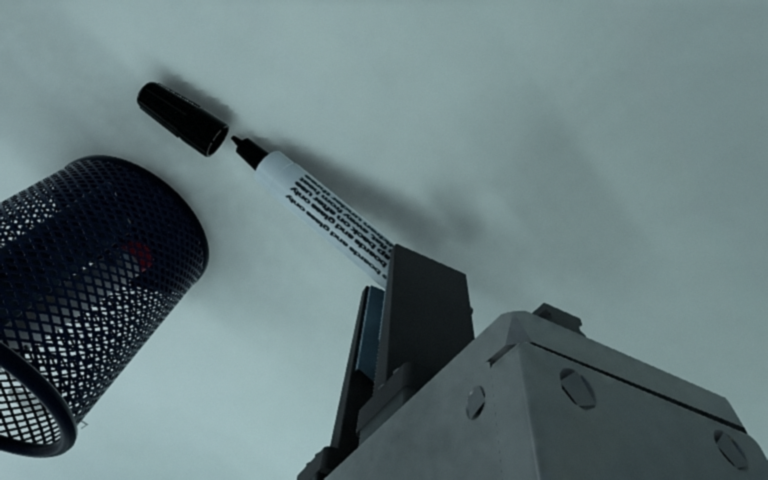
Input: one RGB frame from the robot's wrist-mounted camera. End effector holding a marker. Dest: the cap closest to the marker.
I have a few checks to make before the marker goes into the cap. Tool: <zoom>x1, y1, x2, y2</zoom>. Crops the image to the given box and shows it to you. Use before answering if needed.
<zoom>180, 90, 300, 210</zoom>
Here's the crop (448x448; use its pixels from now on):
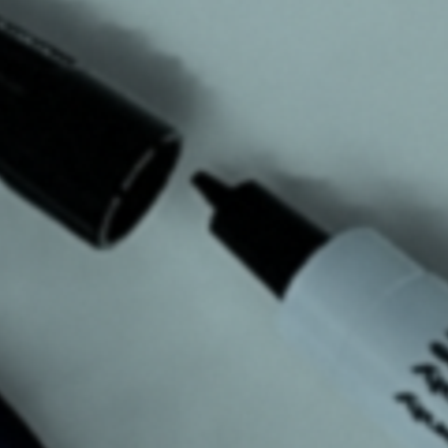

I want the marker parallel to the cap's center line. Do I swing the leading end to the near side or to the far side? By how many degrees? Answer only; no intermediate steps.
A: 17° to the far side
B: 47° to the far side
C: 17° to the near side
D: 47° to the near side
C

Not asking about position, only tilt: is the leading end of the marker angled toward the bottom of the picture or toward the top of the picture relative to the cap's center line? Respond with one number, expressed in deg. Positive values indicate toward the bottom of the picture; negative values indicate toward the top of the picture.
-5

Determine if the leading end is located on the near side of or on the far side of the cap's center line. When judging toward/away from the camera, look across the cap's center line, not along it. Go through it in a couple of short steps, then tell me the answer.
Leading end at x=197, y=177, cap at x=142, y=191
Gap along the axis ≈ 2.8 mm
Pushed straight in, it lands at x=175, y=162
Its miss has a component of 11.1 px to the far side
Scale that way ≈ 2.28 px/mm
Offset = 11.1 / 2.28 = 4.9 mm
So: Far side

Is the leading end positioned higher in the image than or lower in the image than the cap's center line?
Higher

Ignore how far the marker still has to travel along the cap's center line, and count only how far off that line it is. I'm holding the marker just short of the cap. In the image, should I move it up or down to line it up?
down

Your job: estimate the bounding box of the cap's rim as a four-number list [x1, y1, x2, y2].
[105, 139, 179, 243]

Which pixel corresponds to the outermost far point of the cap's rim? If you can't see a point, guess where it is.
x=155, y=199

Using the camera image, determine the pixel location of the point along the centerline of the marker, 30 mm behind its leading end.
x=396, y=340

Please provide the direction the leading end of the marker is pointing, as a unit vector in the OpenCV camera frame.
[-0.77, -0.63, 0.12]

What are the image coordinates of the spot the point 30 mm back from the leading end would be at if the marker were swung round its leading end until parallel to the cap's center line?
x=425, y=330
